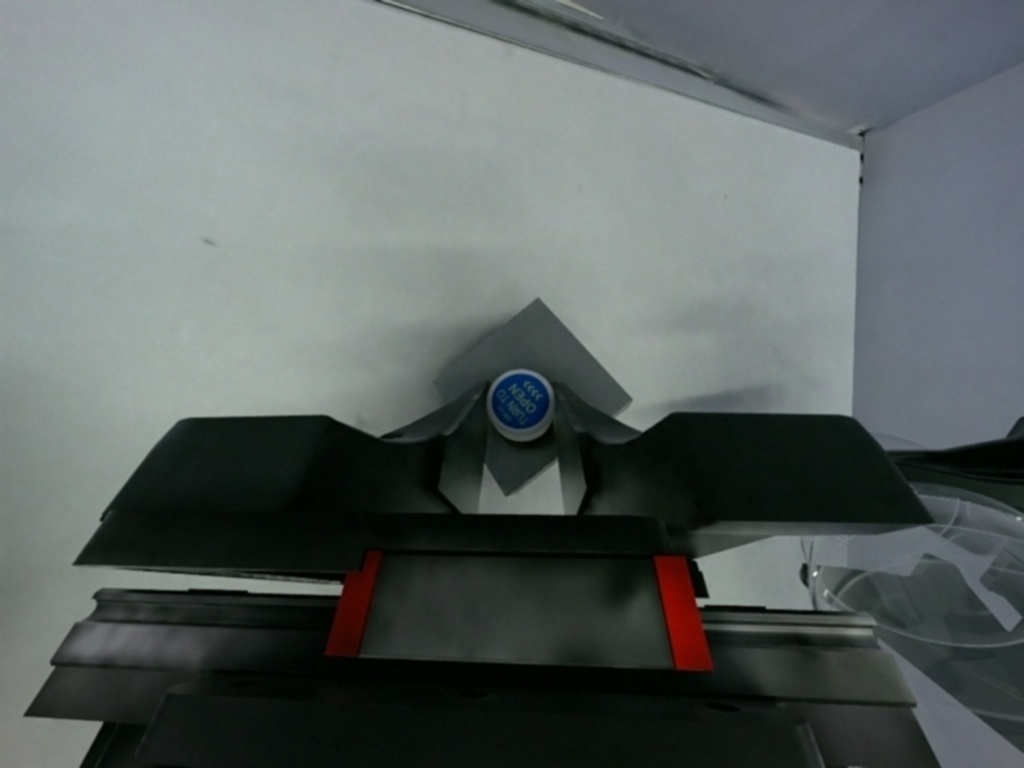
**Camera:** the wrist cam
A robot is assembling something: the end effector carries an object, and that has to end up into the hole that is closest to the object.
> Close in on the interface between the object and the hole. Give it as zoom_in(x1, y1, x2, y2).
zoom_in(470, 360, 590, 480)
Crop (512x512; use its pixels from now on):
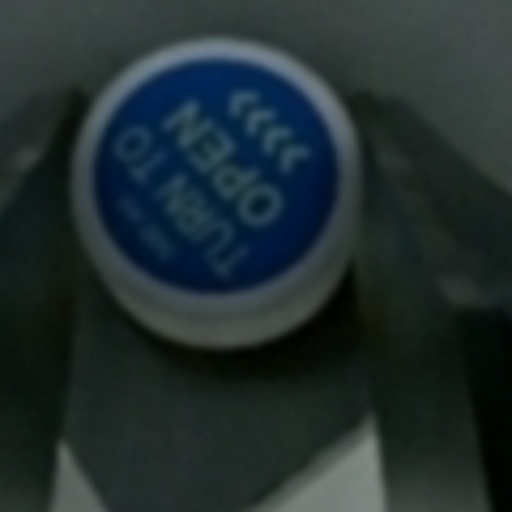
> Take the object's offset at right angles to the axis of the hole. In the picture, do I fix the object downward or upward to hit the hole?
Fix it upward in the picture.
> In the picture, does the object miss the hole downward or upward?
It misses downward in the picture.
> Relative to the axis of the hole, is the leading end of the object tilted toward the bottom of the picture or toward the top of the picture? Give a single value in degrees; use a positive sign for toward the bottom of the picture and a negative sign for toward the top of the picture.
4
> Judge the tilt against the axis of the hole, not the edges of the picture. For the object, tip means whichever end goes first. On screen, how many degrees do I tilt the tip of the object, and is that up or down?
4°, up
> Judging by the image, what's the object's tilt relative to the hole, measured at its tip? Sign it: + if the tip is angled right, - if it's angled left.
-11°
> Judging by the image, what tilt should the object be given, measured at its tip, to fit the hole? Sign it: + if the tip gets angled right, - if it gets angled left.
11°
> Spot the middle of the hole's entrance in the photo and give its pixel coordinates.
[244, 220]
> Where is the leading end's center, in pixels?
[221, 212]
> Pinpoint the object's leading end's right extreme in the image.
[358, 212]
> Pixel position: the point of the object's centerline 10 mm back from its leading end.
[217, 188]
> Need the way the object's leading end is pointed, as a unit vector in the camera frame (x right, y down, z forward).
[0.07, 0.33, 0.94]
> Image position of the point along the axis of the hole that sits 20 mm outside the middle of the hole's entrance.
[207, 190]
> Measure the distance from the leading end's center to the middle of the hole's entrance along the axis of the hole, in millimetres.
18.6
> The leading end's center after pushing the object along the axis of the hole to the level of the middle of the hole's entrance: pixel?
[255, 237]
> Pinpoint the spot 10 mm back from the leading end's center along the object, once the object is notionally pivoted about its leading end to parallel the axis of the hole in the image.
[200, 195]
